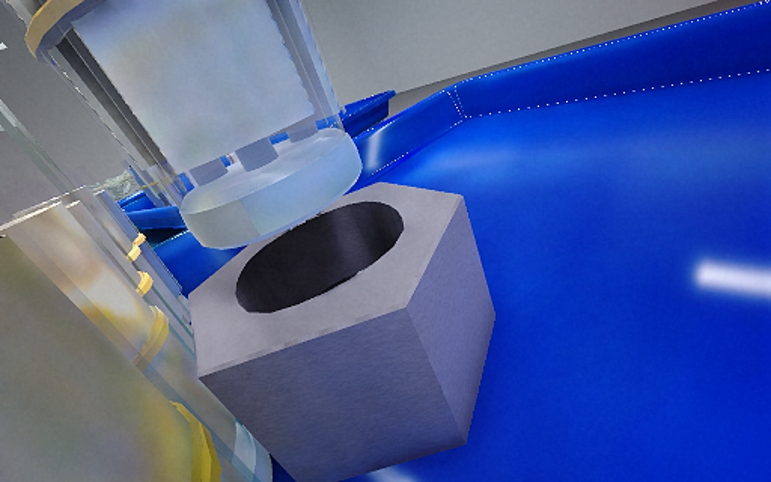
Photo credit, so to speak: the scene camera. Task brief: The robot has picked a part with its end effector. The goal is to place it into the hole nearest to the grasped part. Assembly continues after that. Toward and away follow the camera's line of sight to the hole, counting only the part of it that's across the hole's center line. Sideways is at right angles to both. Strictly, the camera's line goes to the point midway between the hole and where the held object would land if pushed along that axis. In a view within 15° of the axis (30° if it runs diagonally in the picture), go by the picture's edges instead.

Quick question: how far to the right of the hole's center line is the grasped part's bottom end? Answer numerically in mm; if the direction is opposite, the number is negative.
-1.6
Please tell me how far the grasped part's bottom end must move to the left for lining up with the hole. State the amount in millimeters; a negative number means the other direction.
-1.6
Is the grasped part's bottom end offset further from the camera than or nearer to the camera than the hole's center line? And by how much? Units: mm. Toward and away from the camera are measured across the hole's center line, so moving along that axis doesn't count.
2.8 mm nearer
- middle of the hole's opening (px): [318, 246]
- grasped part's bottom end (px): [286, 202]
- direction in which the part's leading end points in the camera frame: [0.35, 0.82, 0.46]
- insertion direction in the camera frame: [0.35, 0.82, 0.45]
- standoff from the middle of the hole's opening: 13.7 mm
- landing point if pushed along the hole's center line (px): [314, 253]
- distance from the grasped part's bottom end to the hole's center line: 3.2 mm
